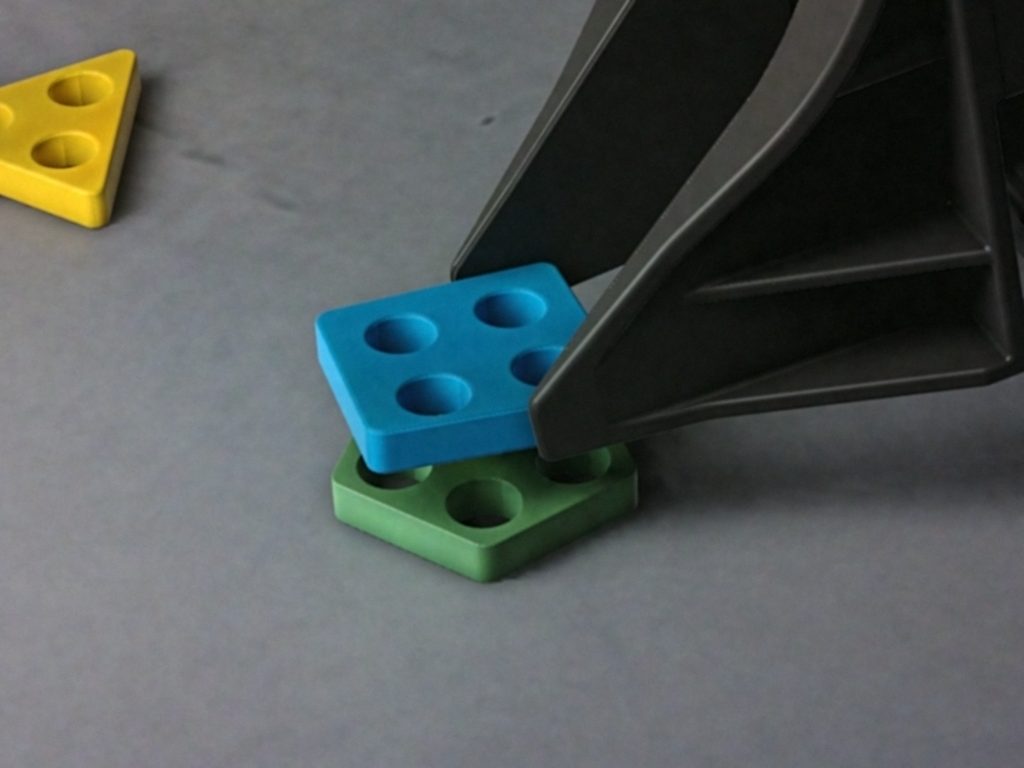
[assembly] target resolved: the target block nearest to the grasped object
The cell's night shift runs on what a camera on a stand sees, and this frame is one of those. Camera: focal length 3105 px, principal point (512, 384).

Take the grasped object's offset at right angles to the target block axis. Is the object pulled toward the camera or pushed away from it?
pushed
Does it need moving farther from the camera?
No.
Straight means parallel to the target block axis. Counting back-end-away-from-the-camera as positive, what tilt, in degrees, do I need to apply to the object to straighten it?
-4 degrees
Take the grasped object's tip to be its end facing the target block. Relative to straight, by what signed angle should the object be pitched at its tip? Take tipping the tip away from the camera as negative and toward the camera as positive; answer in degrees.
-4°
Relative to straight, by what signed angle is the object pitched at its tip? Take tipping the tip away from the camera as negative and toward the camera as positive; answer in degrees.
+4°
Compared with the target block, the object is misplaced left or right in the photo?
Left
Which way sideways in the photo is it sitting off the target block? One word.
left
